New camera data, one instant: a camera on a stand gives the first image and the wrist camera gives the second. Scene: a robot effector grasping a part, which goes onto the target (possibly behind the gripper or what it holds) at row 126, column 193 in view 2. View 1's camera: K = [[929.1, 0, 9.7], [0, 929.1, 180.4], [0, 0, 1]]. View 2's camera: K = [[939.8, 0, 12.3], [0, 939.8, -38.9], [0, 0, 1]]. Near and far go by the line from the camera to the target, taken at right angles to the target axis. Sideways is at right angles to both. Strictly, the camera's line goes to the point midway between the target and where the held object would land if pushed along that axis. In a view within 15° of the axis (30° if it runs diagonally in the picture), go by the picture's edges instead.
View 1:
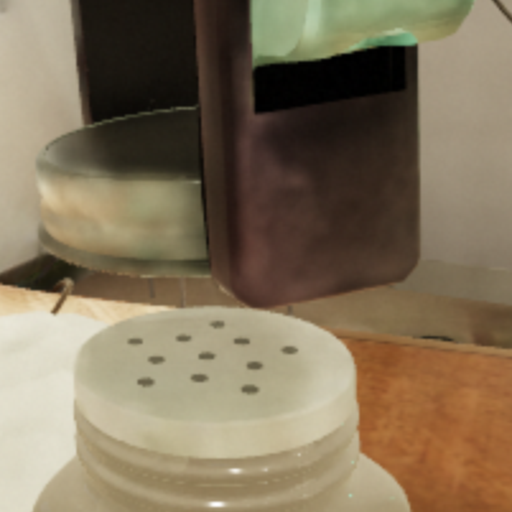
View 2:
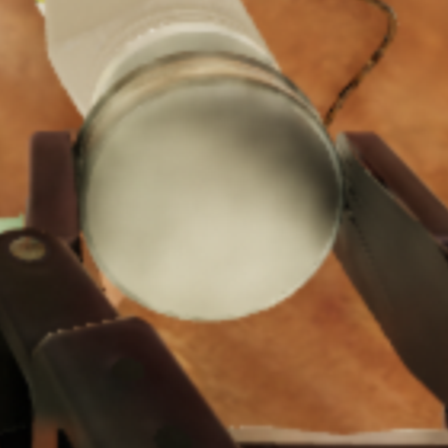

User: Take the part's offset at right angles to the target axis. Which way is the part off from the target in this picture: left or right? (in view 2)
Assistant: left
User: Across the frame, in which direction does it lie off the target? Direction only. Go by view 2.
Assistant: left
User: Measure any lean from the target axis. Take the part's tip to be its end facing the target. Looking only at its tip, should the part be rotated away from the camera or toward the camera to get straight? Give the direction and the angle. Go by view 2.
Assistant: Toward the camera, 2°
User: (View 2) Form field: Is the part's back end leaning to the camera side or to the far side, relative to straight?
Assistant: The back end leans 2° to the camera side.
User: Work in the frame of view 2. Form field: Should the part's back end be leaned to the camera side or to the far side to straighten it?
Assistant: The back end should be leaned 2° to the far side.
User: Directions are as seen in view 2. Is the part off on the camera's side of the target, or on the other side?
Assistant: the camera's side
